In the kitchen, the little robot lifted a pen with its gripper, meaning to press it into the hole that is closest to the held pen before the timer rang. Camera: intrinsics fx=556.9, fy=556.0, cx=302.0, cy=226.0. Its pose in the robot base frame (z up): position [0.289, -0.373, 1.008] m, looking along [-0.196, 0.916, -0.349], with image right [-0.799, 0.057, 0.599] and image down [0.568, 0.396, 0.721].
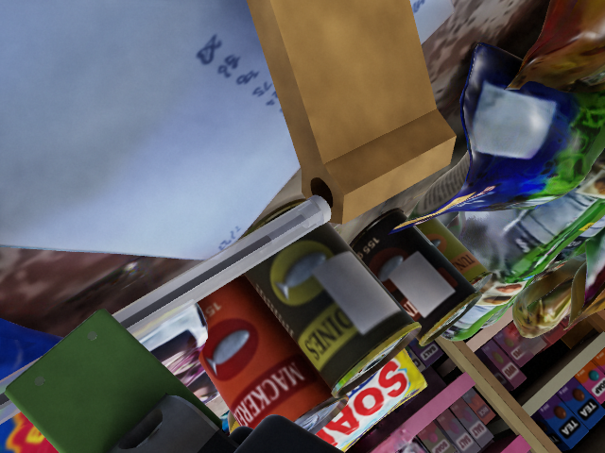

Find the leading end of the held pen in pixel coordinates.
x=322, y=206
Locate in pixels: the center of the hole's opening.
x=321, y=193
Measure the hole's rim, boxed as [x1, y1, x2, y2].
[310, 177, 333, 209]
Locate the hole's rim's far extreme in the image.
x=313, y=197
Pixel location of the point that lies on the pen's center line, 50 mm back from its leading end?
x=155, y=308
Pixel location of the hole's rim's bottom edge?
x=330, y=209
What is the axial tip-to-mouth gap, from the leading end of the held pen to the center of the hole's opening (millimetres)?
2.6 mm
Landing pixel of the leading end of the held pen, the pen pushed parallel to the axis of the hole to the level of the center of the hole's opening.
x=330, y=202
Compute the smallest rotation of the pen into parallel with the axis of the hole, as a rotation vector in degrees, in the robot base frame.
[1, 2, -2]
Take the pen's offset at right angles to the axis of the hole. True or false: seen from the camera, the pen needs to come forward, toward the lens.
False
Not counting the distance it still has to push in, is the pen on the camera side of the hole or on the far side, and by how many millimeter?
On the camera side, 1.8 mm.
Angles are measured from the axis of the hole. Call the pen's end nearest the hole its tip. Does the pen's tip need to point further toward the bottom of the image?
Yes
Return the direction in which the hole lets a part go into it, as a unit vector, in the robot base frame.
[-0.96, 0.30, 0.00]
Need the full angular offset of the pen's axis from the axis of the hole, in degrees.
3°
